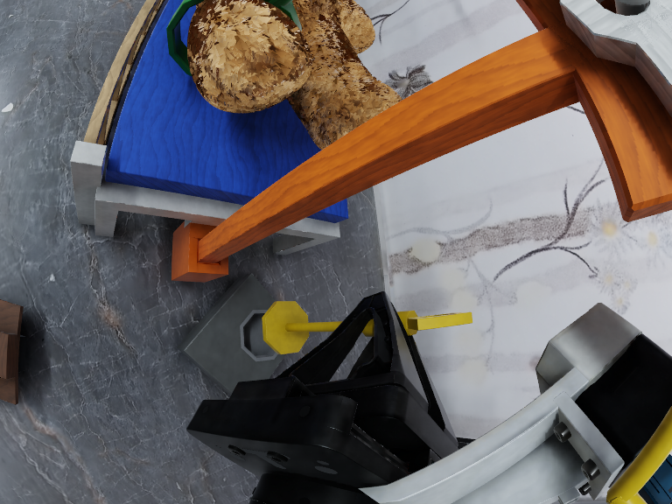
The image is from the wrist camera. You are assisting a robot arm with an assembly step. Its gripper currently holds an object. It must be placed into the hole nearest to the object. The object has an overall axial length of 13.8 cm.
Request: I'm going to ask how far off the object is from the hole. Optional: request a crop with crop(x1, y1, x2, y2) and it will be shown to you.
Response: crop(140, 214, 430, 504)
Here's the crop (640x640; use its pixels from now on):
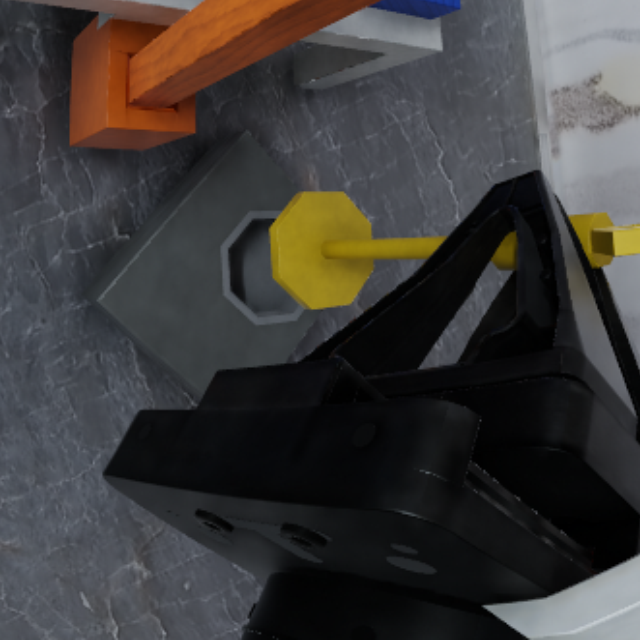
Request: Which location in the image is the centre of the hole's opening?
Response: (273,267)
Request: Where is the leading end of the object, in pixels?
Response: (319,249)
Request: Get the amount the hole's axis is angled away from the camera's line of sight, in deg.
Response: 30
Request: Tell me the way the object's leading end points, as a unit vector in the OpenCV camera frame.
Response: [-0.70, 0.19, 0.69]
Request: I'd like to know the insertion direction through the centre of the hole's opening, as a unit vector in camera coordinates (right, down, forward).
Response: [-0.69, 0.19, 0.70]
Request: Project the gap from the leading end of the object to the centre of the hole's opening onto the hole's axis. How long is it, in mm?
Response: 51.1 mm
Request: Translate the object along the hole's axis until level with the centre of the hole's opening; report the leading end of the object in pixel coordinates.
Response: (247,248)
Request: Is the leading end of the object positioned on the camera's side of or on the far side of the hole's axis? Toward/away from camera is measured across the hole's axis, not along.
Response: camera's side
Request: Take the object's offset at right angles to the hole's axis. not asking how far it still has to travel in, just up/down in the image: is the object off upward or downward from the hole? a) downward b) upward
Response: b
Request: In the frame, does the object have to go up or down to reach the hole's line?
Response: It has to go down in the frame.
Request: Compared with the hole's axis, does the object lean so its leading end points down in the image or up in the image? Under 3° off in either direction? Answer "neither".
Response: neither
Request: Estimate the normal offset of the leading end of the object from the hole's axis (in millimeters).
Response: 13.8
